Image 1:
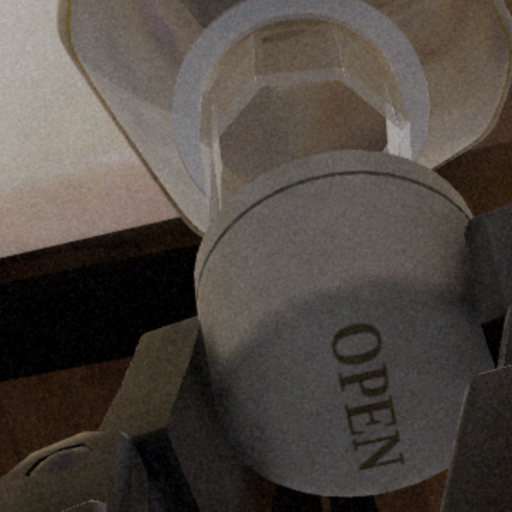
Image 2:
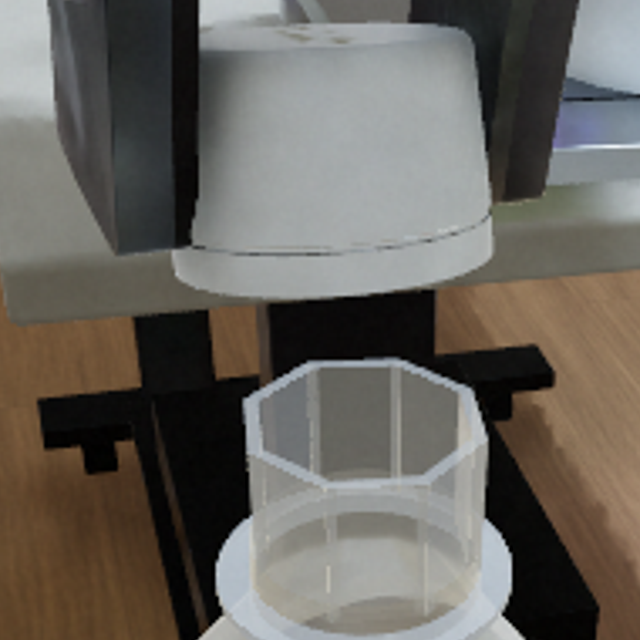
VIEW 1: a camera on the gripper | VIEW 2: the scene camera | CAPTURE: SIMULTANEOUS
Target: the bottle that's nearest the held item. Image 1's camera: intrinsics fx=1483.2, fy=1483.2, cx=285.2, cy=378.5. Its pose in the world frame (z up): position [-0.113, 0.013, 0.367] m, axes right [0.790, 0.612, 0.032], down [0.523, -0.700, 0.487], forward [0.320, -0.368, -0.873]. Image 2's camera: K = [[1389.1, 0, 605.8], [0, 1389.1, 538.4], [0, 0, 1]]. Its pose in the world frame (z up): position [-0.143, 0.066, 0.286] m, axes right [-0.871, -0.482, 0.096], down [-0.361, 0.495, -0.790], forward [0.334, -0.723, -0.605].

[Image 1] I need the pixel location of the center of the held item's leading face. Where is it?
x=337, y=269
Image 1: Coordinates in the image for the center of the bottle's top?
x=307, y=172
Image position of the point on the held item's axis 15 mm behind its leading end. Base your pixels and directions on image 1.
x=358, y=360
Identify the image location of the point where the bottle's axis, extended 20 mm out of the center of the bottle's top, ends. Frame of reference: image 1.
x=315, y=243
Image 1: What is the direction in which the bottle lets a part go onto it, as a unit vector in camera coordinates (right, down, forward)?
[-0.03, -0.49, 0.87]
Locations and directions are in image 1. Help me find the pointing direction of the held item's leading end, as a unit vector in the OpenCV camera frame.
[-0.11, -0.67, 0.74]
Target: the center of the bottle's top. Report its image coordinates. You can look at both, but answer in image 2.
x=365, y=419
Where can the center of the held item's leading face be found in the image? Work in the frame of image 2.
x=337, y=259
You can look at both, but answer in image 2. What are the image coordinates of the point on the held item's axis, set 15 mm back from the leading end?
x=320, y=103
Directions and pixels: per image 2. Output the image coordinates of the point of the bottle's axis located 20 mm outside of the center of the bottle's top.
x=363, y=241
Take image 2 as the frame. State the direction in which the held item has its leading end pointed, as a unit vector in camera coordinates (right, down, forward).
[0.02, 0.90, 0.43]
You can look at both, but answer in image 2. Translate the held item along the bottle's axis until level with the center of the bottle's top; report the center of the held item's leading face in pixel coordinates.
x=340, y=393
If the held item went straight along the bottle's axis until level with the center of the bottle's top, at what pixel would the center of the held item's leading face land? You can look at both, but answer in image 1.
x=328, y=213
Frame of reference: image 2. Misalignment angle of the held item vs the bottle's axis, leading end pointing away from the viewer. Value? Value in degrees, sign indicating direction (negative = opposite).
-13.0
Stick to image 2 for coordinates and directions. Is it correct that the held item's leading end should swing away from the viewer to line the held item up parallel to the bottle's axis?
yes
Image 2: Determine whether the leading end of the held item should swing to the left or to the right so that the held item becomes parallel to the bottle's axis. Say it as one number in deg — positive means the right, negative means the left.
-4.8
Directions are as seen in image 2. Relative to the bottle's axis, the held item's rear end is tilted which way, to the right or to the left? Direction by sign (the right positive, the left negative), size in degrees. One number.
-4.8
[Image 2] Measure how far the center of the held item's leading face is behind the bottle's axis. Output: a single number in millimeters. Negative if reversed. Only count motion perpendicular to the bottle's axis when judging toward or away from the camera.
+5
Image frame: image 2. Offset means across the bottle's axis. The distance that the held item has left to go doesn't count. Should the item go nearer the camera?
Yes
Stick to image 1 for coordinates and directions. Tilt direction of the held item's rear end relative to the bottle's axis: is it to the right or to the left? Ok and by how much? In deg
3.0° right
